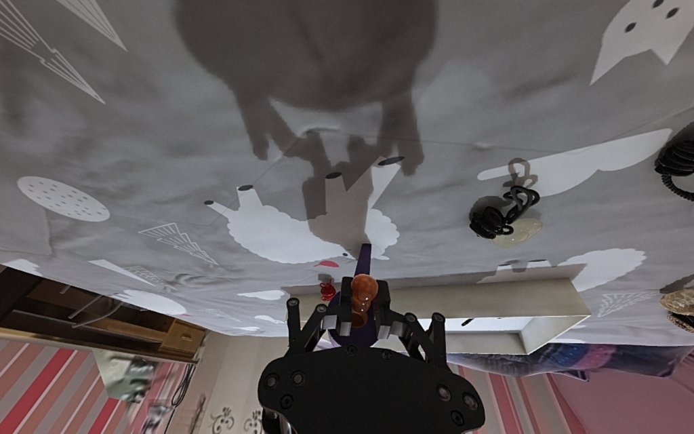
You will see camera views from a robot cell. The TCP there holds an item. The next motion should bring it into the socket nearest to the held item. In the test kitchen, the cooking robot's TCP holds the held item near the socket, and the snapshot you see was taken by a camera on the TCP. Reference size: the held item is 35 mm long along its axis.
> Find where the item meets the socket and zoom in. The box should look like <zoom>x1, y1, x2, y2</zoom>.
<zoom>300, 240, 400, 340</zoom>
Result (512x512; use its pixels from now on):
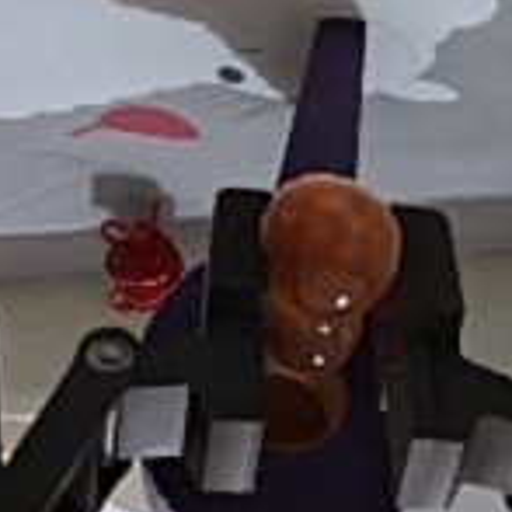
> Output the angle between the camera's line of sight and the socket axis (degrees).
15 deg
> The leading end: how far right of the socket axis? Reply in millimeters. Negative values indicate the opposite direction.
0
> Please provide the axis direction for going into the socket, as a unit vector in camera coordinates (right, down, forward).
[-0.03, 0.63, 0.77]
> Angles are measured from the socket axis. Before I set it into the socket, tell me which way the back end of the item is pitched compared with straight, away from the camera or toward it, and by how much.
Away from the camera by 18°
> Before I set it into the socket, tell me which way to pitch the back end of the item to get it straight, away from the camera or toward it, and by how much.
Toward the camera by 18°
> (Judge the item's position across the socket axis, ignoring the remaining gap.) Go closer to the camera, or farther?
Closer.
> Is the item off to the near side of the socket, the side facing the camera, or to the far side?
far
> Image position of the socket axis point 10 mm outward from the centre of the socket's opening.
(288, 367)
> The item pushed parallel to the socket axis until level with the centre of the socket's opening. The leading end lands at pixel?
(291, 371)
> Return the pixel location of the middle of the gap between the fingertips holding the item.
(323, 252)
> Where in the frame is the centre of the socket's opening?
(284, 388)
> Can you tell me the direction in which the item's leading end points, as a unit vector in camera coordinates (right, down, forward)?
[-0.14, 0.82, 0.55]
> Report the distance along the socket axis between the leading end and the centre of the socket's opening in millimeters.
Unclear from nearly end-on: probably 0 to 12 mm. A side view would help.
